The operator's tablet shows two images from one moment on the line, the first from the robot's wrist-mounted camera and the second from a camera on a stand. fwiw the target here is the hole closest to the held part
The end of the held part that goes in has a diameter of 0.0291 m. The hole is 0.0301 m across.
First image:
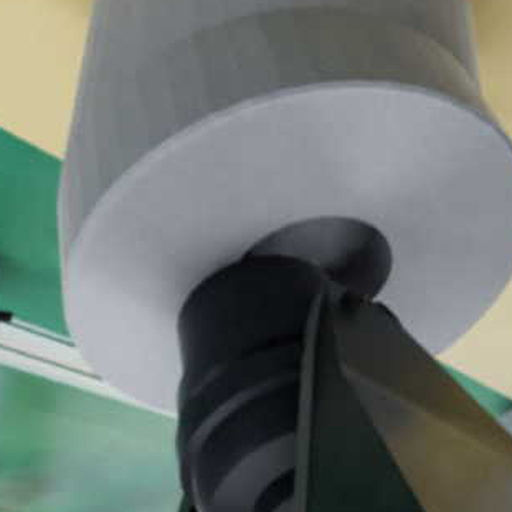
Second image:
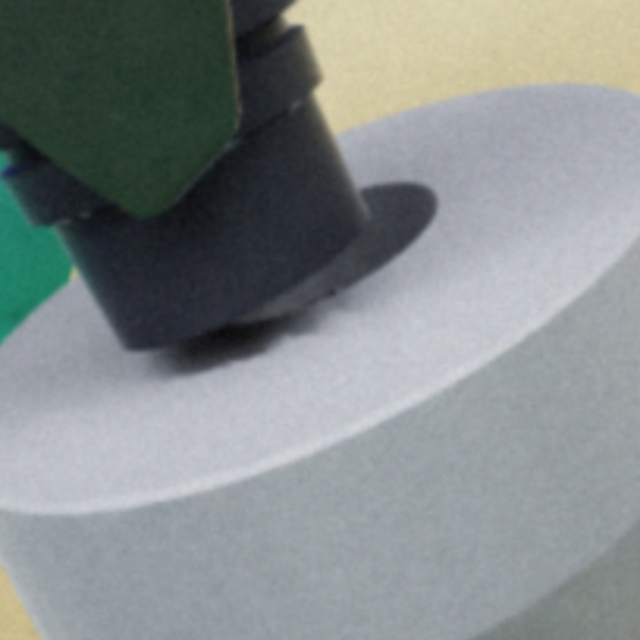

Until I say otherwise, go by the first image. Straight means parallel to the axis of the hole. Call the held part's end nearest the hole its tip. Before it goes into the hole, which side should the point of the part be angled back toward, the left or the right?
It should be angled back toward the right.
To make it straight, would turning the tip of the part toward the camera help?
Yes
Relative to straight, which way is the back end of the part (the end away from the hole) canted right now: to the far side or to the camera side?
Camera side
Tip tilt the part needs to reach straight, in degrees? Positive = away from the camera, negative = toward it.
-6°
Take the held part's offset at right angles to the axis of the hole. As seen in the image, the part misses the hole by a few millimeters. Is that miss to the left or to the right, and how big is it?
To the left, 11.0 mm
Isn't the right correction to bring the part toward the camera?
Yes
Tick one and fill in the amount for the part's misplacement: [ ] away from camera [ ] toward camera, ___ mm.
Away from camera, 1.7 mm
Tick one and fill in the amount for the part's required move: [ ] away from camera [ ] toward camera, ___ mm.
Toward camera, 1.7 mm
